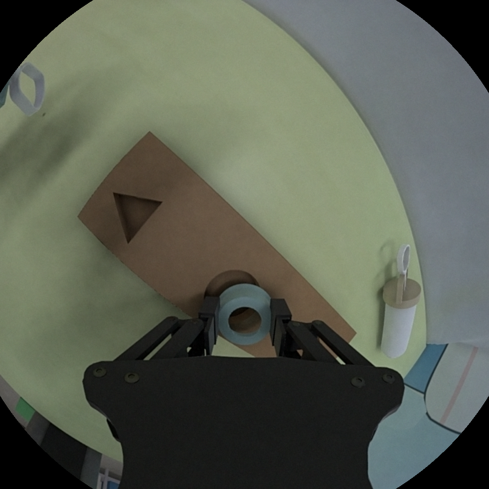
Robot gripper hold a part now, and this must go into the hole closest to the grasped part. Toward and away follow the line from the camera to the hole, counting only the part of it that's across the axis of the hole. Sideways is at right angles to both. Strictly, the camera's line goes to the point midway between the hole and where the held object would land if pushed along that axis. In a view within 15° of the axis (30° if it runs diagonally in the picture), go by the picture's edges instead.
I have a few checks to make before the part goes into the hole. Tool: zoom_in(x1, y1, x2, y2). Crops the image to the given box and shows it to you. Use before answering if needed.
zoom_in(170, 250, 290, 370)
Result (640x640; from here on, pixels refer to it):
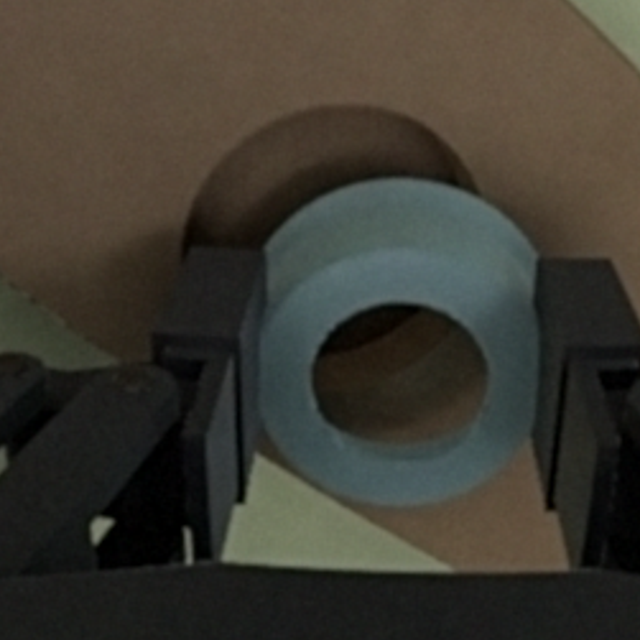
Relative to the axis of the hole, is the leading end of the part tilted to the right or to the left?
right
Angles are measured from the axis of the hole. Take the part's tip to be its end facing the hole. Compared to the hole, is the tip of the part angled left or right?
Right.
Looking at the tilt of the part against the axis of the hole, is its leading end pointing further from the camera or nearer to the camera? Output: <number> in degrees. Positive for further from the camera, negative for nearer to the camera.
11
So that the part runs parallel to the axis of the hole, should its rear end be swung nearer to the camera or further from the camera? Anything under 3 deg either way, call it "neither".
further
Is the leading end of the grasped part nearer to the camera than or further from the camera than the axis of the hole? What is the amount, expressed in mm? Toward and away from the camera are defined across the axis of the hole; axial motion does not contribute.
further, 9 mm
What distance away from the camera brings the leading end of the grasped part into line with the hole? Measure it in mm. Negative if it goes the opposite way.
-9
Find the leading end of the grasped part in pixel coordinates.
(398, 328)
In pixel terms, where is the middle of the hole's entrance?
(338, 255)
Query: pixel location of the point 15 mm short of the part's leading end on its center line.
(399, 382)
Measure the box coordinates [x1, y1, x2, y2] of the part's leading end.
[242, 178, 554, 463]
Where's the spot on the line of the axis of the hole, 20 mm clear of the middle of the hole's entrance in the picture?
(381, 328)
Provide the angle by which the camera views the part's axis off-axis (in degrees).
22 deg
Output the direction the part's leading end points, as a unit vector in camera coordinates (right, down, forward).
[-0.01, -0.04, 1.00]
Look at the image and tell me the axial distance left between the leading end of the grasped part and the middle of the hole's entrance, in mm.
6 mm
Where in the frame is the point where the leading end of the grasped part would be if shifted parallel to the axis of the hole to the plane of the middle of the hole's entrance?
(384, 305)
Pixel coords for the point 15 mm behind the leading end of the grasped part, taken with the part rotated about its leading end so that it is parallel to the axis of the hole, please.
(438, 390)
